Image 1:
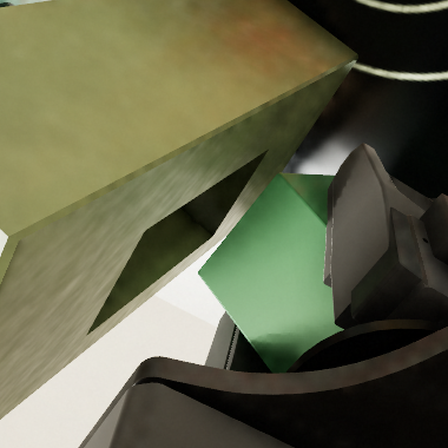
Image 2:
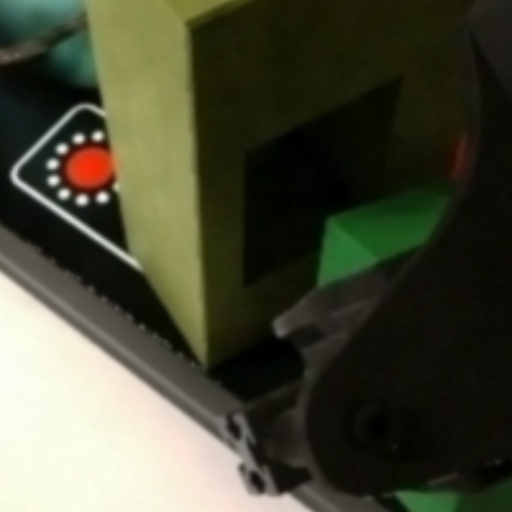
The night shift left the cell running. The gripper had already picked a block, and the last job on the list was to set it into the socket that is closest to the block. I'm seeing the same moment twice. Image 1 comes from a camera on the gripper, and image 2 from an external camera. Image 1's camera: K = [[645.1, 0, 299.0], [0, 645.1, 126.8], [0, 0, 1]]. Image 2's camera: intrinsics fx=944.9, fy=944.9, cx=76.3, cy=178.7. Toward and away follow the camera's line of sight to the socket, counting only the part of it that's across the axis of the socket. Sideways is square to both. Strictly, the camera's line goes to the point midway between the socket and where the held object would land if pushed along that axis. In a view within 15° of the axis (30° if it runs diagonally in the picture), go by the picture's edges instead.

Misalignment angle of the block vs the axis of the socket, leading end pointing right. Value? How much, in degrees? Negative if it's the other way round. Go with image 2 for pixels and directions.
-7

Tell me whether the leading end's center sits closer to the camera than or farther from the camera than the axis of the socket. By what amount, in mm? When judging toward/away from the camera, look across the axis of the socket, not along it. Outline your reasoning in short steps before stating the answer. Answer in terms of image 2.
Image 2: leading end at (373, 286), socket at (316, 190)
Image 1: leading end at (289, 219), socket at (185, 234)
Let g be the gap along the axis, d the offset away from image 2's camera, and s the offset to the right in image 2
s ≈ -2.8 mm
In image 2 it looks 19.1 mm out along the axis: 0.9 g + 0.43 d = 19.1
In image 1 it looks -16.1 mm across the axis (down is positive): -0.92 d - 0.4 s = -16.1
Solving: g = 12.3 mm, d = 18.7 mm
Answer: Farther, 18.7 mm

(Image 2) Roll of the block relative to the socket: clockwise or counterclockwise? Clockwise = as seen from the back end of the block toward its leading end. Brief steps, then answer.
Across its leading end, its midline runs from (311, 308) to (432, 265)
Matched to the socket, that would run from (311, 321) to (433, 252)
So it's rolled about 14° clockwise
Answer: Clockwise

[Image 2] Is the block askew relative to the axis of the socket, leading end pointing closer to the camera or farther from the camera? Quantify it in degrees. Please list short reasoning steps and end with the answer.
If it were straight, the block would be seen about 71° from end-on
It's seen about 57° from end-on
Its back end leans 71 - 57 = 14° closer to the camera, so its leading end points farther from the camera
Answer: Farther, 14°
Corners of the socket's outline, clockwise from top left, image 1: (144, 230), (269, 148), (212, 236), (85, 337)
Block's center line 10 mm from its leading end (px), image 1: (320, 254)
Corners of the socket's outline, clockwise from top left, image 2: (244, 153), (404, 73), (372, 220), (242, 288)
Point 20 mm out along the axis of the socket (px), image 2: (392, 282)
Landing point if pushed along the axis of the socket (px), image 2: (332, 235)
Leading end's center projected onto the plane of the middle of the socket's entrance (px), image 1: (245, 182)

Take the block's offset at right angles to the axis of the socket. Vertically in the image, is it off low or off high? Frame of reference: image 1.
High

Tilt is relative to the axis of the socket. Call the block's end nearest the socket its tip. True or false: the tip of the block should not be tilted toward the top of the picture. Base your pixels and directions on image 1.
True
